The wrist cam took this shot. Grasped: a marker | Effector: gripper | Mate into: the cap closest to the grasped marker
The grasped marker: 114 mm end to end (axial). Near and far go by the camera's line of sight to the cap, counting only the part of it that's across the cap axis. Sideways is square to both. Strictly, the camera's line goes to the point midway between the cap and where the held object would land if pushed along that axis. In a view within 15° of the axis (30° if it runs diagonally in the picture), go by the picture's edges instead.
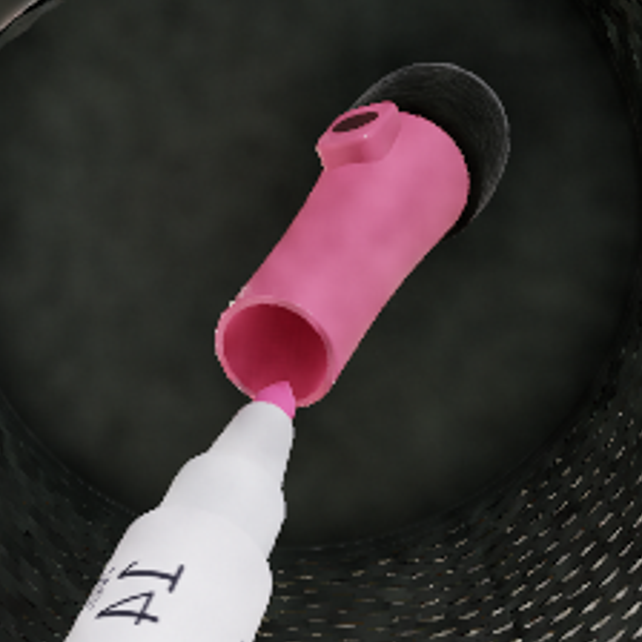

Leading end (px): (284, 384)
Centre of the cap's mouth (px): (274, 353)
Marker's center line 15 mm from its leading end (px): (233, 491)
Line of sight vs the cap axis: 37 degrees
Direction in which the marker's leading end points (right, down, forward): [0.29, -0.52, 0.81]
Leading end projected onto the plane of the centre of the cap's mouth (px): (297, 366)
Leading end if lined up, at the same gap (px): (262, 371)
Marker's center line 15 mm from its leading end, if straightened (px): (214, 488)

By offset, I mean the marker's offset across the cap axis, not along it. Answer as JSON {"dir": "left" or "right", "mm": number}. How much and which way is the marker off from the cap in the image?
{"dir": "right", "mm": 2.1}

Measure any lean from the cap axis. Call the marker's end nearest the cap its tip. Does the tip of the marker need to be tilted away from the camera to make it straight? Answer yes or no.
no

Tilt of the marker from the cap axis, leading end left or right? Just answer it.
Left

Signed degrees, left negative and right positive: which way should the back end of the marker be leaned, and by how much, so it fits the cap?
-5°
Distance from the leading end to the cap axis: 2.1 mm
